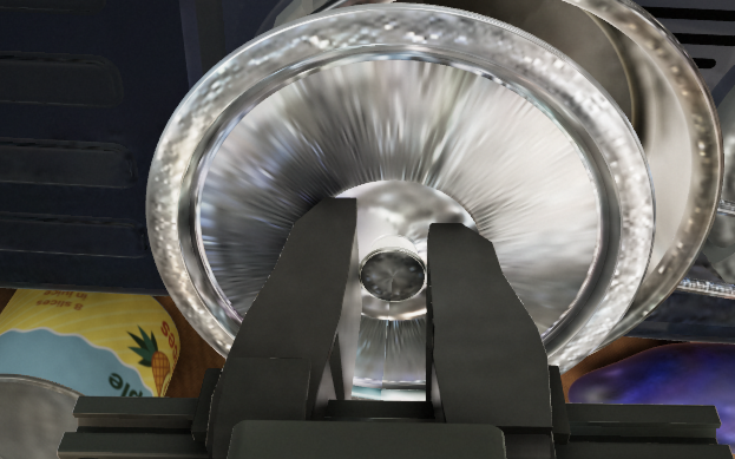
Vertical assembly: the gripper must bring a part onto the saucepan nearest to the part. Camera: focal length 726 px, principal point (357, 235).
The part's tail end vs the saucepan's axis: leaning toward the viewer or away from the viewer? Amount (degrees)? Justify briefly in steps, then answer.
If it were straight, the part would be seen about 37° from end-on
It's seen about 37° from end-on
Its tail end leans 37 - 37 = 0°
Answer: 0°

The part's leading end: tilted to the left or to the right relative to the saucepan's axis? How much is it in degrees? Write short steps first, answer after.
Leading end at (394, 244)
10 mm back along its center line: (392, 275)
If it were straight, that would be at (393, 275)
The difference has a component of 0.7 px to the left
At about 5.16 px/mm, that's 0.7 / 5.16 = 0.1 mm
Its tail end leans asin(0.1 / 10) = 1° that way, so its leading end points to the right
Answer: 1° right

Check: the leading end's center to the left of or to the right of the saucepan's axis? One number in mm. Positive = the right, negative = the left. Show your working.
Leading end at (394, 244), saucepan at (462, 216)
Gap along the axis ≈ 0.9 mm
Pushed straight on, it lands at (394, 241)
Its miss has a component of 68.1 px to the left
Scale that way ≈ 4.96 px/mm
Offset = 68.1 / 4.96 = 13.7 mm
Answer: -13.7

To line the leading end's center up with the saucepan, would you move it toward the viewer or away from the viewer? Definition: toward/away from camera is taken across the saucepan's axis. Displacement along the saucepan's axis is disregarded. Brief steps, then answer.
Leading end at (394, 244), saucepan at (462, 216)
Gap along the axis ≈ 0.9 mm
Pushed straight on, it lands at (394, 241)
Its miss has a component of 23.1 px away from the viewer
Scale that way ≈ 4.02 px/mm
Offset = 23.1 / 4.02 = 5.7 mm
Answer: toward

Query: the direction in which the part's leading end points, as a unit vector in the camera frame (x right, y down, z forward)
[0.07, -0.59, 0.80]
